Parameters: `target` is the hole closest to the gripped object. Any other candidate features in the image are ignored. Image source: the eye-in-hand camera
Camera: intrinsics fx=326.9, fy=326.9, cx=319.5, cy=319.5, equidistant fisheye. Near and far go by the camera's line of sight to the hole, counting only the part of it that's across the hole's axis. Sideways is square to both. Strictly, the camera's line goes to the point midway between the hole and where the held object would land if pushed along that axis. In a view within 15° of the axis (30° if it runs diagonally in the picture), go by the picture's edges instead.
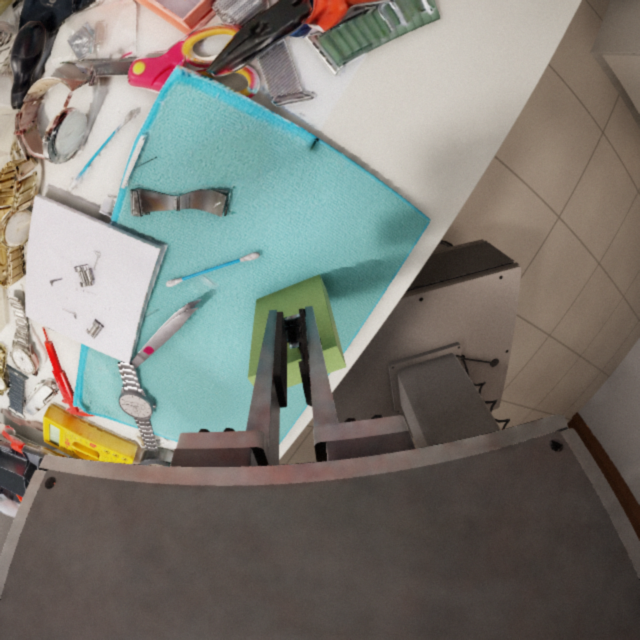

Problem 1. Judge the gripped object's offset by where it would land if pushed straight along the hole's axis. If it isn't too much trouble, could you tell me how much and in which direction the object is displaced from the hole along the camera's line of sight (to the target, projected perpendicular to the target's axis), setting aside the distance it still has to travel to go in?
2 mm toward the camera

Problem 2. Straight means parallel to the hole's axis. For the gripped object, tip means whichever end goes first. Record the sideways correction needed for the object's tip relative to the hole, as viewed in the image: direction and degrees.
Right, 10°

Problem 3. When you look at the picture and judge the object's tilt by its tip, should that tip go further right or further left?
The tip should go further right.

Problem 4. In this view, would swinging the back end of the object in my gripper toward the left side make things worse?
No

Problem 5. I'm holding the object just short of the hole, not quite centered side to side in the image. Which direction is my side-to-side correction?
Rightward.
